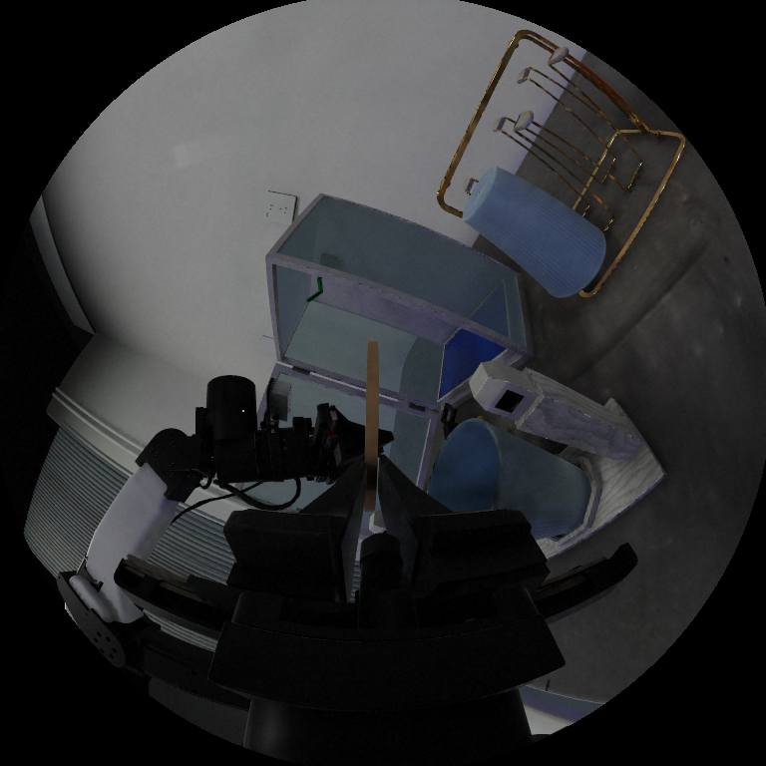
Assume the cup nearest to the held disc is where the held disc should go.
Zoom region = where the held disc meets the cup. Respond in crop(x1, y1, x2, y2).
crop(230, 300, 590, 660)
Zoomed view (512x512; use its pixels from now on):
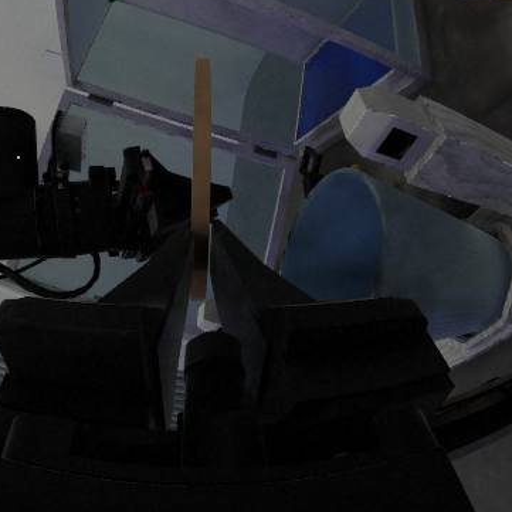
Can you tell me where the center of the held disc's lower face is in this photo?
(205, 178)
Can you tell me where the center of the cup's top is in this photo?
(321, 260)
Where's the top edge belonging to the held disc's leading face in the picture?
(207, 64)
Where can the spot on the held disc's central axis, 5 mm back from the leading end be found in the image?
(194, 178)
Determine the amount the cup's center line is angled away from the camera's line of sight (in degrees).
59.9°
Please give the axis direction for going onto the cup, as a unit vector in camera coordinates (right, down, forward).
[0.94, 0.30, 0.16]
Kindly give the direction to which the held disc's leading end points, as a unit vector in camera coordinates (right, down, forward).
[1.00, 0.03, 0.06]
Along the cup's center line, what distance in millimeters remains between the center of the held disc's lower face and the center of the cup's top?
52 mm
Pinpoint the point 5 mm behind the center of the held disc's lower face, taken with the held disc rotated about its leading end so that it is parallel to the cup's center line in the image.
(194, 175)
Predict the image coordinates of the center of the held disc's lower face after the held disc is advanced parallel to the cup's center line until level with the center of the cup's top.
(303, 205)
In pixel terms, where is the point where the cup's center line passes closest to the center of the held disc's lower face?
(204, 234)
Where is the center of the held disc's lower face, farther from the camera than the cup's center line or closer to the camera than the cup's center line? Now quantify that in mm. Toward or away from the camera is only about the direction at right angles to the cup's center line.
farther, 32 mm
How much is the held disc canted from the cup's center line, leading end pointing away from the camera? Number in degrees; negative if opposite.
-9.3
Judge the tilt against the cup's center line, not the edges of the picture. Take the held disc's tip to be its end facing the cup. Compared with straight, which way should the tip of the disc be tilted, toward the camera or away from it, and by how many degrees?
Away from the camera, 9.3°
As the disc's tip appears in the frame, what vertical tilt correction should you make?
Tip tilted down
